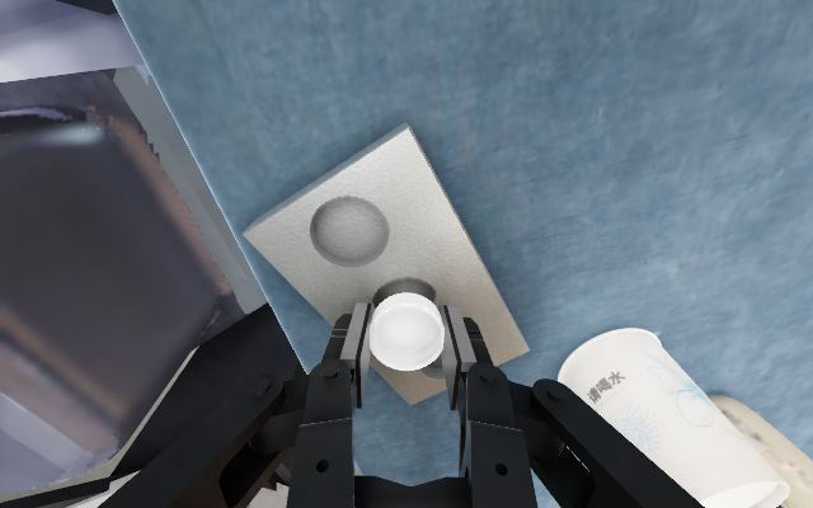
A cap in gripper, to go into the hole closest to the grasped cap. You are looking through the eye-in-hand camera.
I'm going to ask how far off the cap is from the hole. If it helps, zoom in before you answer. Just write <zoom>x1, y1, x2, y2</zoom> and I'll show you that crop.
<zoom>330, 240, 460, 370</zoom>
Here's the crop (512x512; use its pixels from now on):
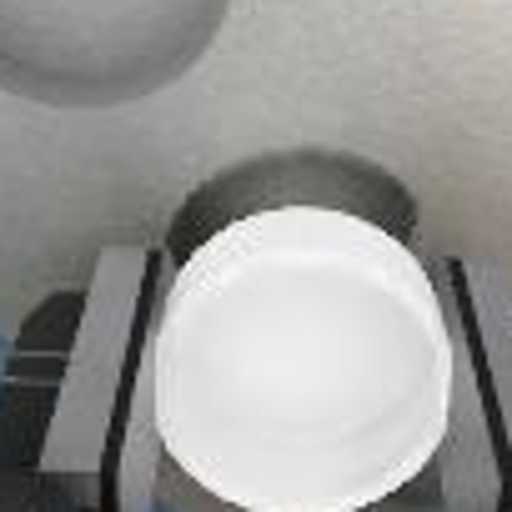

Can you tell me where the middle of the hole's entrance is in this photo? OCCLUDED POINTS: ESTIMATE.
(296, 258)

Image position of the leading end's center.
(301, 324)

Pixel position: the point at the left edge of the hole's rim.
(164, 278)

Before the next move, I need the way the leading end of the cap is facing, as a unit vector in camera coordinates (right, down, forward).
[-0.01, -0.30, 0.95]

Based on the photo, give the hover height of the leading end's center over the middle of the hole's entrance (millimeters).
12.2

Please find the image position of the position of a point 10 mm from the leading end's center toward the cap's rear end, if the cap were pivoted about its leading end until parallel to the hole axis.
(310, 386)

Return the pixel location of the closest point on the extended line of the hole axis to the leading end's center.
(305, 324)

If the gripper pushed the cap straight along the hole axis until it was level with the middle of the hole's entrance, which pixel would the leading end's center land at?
(292, 258)

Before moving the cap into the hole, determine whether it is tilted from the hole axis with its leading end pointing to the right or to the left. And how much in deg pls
4° right

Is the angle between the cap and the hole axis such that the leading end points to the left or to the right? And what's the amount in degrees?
4° right

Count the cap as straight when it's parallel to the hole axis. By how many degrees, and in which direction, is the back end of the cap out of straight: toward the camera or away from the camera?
11°, toward the camera

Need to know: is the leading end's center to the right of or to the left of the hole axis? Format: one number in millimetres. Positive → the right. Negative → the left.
-0.5
